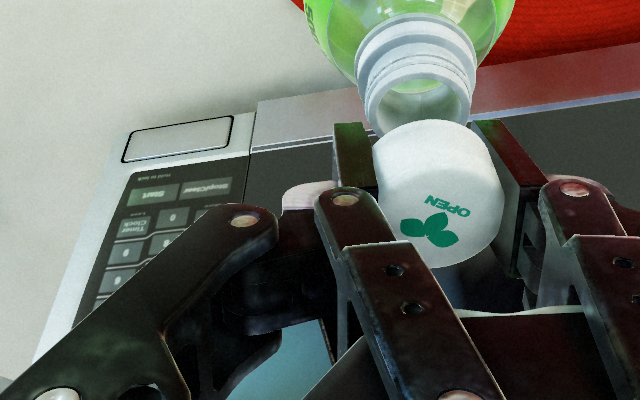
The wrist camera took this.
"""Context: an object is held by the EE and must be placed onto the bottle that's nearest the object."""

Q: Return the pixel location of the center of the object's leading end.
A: [424, 171]

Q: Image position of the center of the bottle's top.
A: [419, 114]

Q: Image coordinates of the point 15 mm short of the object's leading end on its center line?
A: [435, 214]

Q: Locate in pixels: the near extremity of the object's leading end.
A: [418, 117]

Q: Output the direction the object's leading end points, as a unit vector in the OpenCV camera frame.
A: [-0.05, -0.63, 0.77]

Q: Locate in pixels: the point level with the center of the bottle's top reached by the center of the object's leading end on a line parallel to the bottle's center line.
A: [419, 113]

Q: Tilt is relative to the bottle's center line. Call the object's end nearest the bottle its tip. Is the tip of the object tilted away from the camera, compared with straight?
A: Yes

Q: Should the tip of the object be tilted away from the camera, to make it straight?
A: No

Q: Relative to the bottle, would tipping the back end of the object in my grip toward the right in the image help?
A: No

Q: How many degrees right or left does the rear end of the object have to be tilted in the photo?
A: 6° left.

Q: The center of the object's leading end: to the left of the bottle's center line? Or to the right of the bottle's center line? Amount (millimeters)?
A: right, 0.1 mm

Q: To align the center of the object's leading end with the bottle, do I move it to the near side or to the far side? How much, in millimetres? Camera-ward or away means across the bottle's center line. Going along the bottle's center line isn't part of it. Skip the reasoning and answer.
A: far side, 0.1 mm

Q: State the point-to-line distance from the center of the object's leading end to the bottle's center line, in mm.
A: 0.1 mm
